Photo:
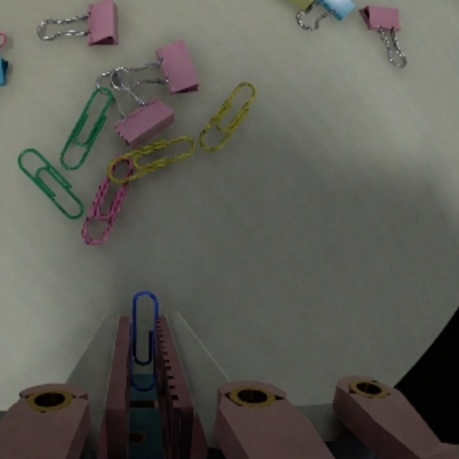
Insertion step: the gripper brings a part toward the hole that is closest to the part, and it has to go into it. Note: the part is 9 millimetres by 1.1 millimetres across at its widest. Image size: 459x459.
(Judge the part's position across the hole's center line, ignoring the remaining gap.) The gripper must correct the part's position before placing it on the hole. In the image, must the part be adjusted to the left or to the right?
To the left
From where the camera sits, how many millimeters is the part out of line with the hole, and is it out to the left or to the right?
2 mm, to the right
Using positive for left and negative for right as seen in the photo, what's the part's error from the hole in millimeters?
-2 mm
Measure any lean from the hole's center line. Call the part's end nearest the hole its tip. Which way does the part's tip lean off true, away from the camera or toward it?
Away
